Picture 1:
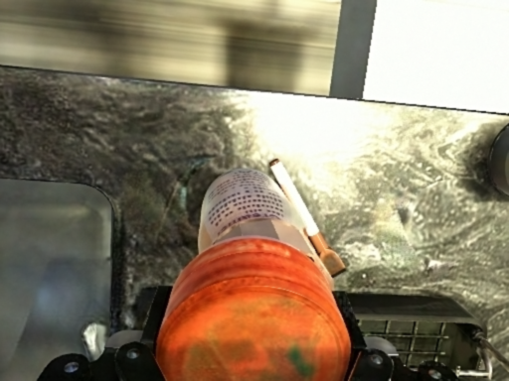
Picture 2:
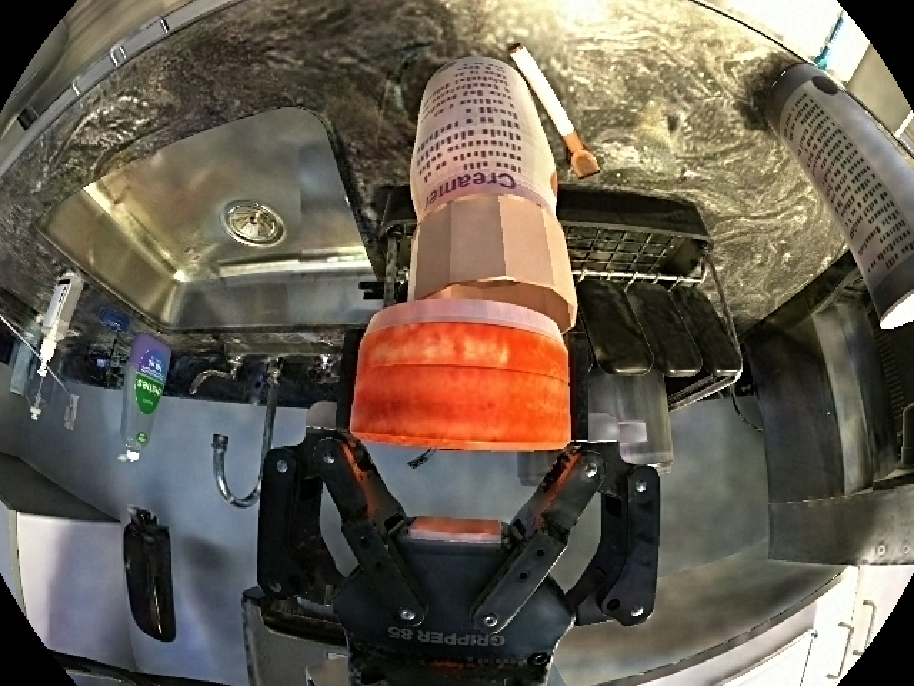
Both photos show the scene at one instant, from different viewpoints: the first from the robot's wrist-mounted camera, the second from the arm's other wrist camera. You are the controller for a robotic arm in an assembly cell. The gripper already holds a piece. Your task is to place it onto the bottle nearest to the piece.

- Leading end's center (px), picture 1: (250, 299)
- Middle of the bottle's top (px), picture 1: (270, 306)
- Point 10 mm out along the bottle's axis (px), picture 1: (273, 317)
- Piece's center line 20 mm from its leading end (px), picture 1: (252, 330)
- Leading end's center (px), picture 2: (464, 333)
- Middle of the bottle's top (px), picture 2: (492, 323)
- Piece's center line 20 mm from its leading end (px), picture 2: (461, 390)
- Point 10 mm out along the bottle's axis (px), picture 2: (493, 348)
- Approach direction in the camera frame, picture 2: [0.00, -0.92, 0.39]
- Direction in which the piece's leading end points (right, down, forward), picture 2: [0.05, -0.97, 0.25]
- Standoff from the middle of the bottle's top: 7.0 mm
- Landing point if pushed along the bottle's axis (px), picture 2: (464, 315)
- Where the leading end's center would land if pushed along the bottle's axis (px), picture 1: (249, 292)

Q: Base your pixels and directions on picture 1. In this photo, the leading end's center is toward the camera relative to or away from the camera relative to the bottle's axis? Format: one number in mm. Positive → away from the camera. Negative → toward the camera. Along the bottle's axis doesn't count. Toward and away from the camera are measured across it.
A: -9.7

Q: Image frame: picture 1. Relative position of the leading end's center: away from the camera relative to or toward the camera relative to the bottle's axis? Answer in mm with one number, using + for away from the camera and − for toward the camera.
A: -9.7

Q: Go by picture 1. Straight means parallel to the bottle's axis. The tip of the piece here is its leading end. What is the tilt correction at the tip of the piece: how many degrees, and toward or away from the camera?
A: 7° away from the camera

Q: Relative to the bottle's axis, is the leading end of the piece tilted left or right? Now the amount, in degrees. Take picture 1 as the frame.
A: 5 degrees right

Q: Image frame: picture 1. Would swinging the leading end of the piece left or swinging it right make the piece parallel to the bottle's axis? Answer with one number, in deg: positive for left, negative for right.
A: 5

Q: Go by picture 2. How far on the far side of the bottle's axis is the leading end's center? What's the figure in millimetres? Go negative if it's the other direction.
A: -7.4

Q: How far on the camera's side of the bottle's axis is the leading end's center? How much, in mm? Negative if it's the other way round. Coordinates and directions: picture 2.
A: 7.4
